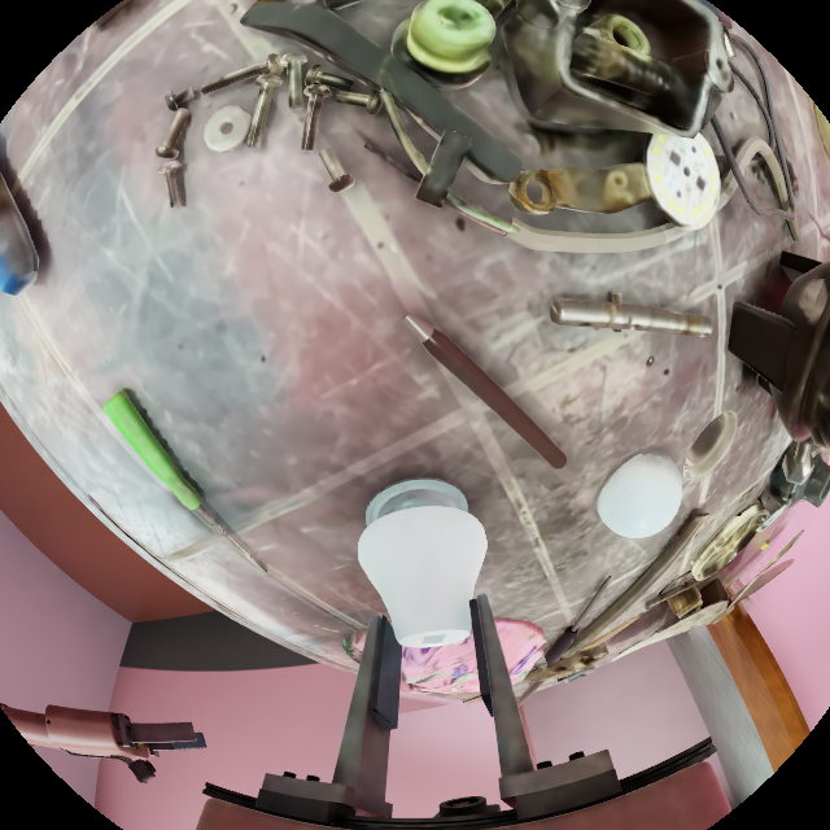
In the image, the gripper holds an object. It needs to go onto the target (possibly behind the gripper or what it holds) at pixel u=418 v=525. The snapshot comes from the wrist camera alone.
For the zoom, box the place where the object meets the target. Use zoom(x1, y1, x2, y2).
zoom(350, 410, 550, 610)
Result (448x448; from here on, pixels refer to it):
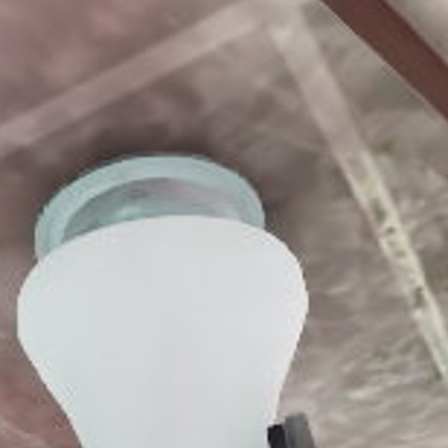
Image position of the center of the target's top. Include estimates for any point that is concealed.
[154, 259]
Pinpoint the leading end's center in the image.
[160, 295]
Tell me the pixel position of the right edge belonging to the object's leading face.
[298, 274]
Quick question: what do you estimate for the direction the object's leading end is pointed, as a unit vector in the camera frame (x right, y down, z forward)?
[-0.10, -0.63, 0.77]
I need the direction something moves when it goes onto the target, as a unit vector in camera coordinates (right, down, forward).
[-0.12, -0.52, 0.84]
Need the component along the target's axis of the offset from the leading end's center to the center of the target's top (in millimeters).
9.9
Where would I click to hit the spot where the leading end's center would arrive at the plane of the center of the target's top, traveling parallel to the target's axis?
[154, 259]
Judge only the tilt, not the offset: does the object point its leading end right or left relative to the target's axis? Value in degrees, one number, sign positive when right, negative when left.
+2
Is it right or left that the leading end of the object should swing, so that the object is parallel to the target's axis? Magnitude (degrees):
2° left
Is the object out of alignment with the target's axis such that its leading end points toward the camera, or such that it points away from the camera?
Toward
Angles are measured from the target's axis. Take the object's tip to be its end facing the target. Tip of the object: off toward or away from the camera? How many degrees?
Toward, 7°
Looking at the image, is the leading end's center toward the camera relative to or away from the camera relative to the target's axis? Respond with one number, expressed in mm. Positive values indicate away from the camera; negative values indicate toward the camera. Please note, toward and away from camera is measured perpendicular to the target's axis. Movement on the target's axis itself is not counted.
0.0
